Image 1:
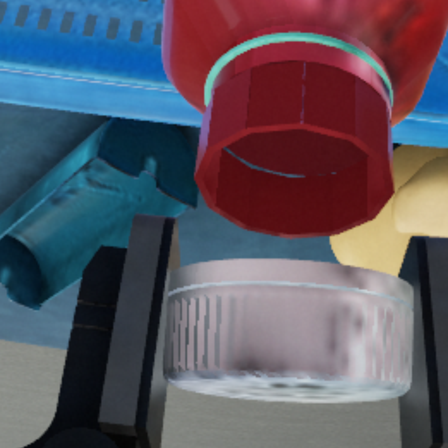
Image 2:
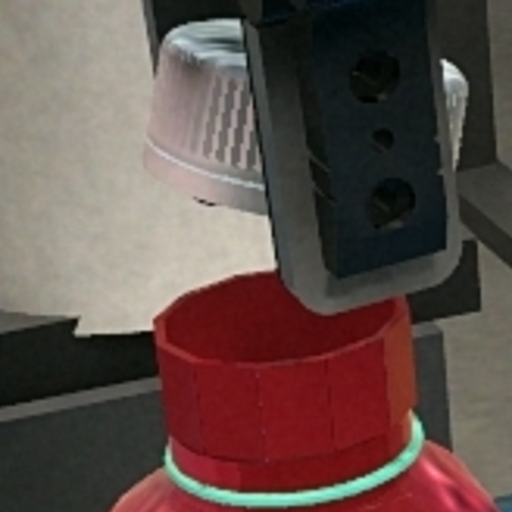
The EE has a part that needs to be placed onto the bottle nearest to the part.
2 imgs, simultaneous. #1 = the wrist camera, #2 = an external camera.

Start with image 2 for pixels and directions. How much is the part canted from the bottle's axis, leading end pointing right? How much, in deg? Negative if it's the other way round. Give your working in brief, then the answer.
Leading end at (295, 181)
10 mm back along its center line: (307, 105)
If it were straight, that would be at (287, 107)
The difference has a component of 20.0 px right
At about 7.86 px/mm, that's 20.0 / 7.86 = 2.5 mm
Its tail end leans asin(2.5 / 10) = 14° that way, so its leading end points left
Answer: -14
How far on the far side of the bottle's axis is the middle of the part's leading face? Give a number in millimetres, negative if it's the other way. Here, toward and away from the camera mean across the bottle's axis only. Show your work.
Image 2: leading end at (295, 181), bottle at (279, 315)
Image 1: leading end at (290, 289), bottle at (294, 186)
Let g be the gap along the axis, d the offset away from image 2's camera, and s the offset to the right in image 2
s ≈ 3.8 mm
In image 2 it looks 16.9 mm out along the axis: 0.93 g + 0.38 d = 16.9
In image 1 it looks -0.1 mm across the axis (right is positive): 0.94 d - 0.35 s = -0.1
Solving: g = 17.6 mm, d = 1.3 mm
Answer: 1.3
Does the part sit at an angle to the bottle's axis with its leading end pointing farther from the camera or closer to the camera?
Closer
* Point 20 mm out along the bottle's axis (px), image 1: (290, 290)
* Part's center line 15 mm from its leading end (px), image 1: (286, 381)
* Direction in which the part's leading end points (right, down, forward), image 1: [0.01, -0.89, 0.46]
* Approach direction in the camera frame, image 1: [-0.03, -0.73, 0.68]
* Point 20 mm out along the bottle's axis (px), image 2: (264, 171)
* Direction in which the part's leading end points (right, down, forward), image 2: [-0.12, 0.91, 0.40]
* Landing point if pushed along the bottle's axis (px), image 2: (307, 308)
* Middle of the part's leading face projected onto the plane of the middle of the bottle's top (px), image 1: (293, 199)
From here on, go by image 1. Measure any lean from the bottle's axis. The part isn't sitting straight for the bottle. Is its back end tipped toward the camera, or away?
Away
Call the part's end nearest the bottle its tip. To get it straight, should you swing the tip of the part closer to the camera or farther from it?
farther
